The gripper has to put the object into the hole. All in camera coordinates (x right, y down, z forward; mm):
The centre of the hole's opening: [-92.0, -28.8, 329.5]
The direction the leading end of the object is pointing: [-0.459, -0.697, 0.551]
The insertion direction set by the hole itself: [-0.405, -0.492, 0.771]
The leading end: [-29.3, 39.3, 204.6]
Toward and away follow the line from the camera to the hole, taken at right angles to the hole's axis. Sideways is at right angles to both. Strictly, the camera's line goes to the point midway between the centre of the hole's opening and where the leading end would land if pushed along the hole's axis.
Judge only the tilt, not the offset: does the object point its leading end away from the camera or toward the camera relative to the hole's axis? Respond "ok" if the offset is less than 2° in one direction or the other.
toward
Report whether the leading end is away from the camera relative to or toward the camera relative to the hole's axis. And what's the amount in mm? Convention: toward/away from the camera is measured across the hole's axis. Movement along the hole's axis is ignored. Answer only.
toward, 10 mm
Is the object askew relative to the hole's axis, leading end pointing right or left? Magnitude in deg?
left, 1°
